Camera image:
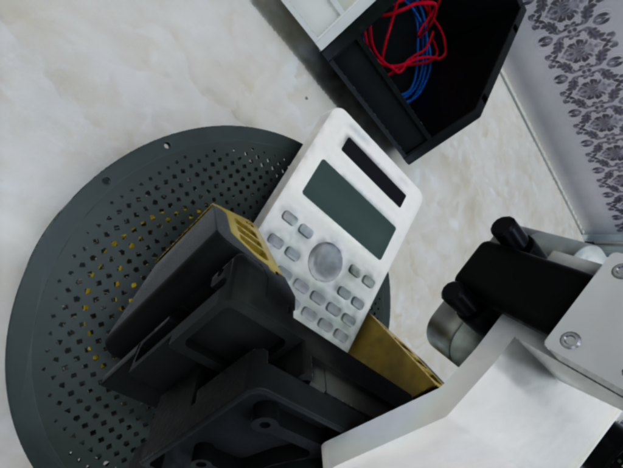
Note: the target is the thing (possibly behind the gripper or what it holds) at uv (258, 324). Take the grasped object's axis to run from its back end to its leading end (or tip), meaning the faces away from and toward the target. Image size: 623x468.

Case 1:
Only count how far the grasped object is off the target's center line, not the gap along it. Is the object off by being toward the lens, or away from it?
Away from the lens, 11.0 mm.
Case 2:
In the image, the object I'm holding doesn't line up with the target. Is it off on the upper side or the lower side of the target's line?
upper
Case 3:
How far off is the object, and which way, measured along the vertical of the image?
30.3 mm toward the top
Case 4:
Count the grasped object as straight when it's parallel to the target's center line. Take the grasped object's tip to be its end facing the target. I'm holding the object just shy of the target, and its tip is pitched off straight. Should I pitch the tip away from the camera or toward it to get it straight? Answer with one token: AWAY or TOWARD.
TOWARD
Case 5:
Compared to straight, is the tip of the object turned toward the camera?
No
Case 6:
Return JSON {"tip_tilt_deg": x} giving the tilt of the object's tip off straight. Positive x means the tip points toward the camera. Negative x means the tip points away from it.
{"tip_tilt_deg": -5}
